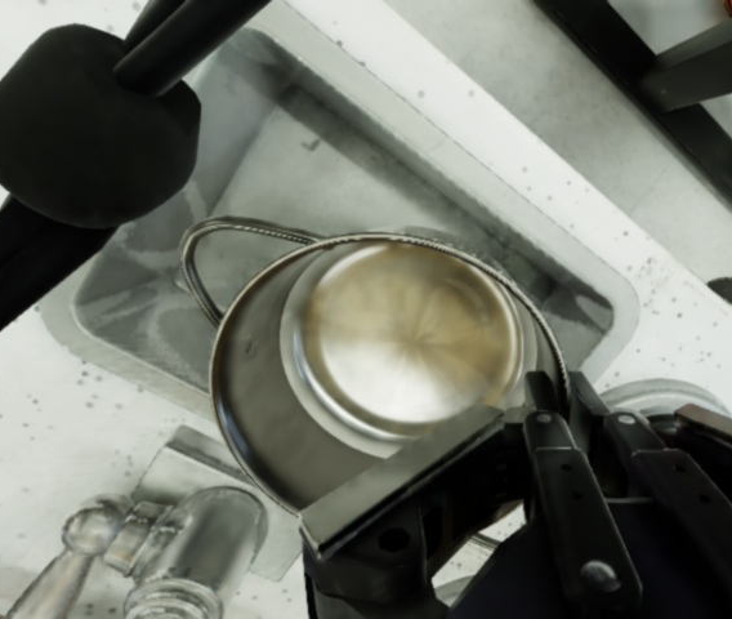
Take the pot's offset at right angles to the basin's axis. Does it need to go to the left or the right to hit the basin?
left
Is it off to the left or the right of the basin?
right
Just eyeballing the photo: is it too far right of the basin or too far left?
It's too far right.
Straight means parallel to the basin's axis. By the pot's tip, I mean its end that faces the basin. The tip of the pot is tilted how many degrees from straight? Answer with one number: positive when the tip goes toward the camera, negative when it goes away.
+4°
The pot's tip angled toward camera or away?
toward
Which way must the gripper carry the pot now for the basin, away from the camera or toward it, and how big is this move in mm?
Toward the camera, 8 mm.
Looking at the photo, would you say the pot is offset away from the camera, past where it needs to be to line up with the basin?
Yes
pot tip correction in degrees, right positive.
-8
